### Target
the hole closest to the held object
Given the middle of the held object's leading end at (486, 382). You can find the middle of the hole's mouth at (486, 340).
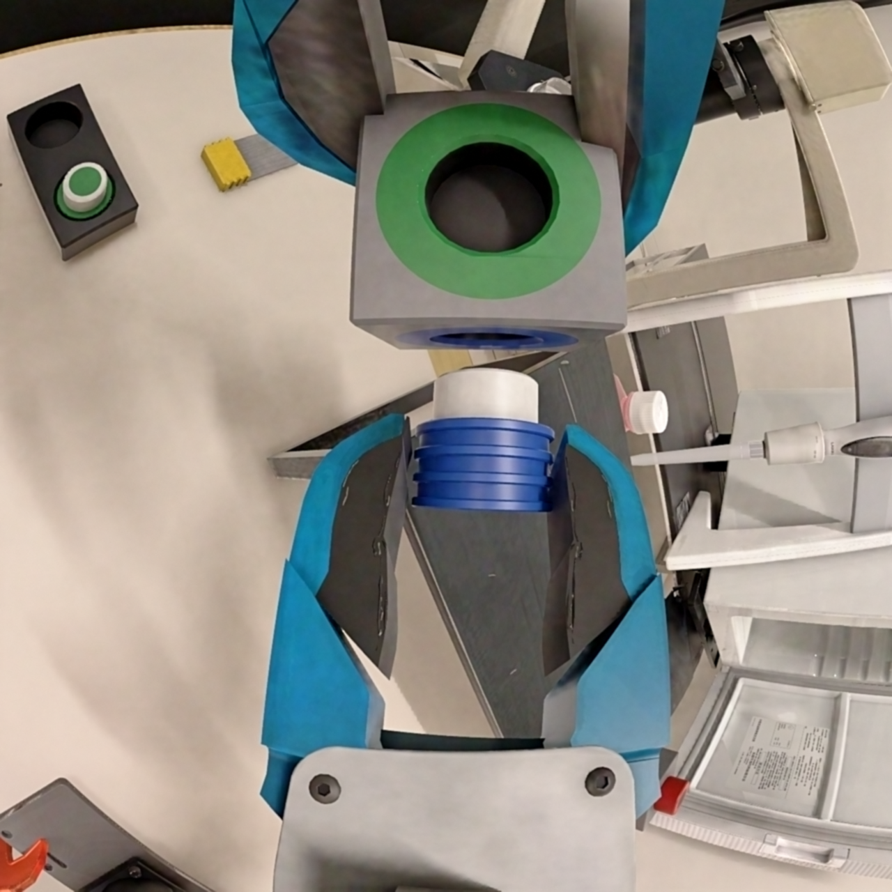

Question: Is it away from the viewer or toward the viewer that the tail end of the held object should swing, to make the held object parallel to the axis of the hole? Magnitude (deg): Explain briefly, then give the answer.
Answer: If it were straight, the held object would be seen about 89° from end-on
It's seen about 75° from end-on
Its tail end leans 89 - 75 = 14° toward the viewer, so its leading end points away from the viewer
Final answer: 14° away
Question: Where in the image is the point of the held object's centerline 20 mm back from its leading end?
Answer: (484, 446)
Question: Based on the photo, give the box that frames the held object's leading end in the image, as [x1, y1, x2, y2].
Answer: [434, 367, 537, 394]
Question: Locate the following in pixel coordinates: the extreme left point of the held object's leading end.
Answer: (434, 381)
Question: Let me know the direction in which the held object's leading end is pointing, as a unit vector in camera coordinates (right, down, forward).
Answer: [0.04, -0.99, 0.12]
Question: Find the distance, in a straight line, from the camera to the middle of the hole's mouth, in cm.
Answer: 14.6 cm
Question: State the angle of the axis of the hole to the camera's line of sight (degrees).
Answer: 83
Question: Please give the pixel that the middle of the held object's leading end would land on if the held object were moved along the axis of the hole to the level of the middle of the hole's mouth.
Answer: (486, 338)
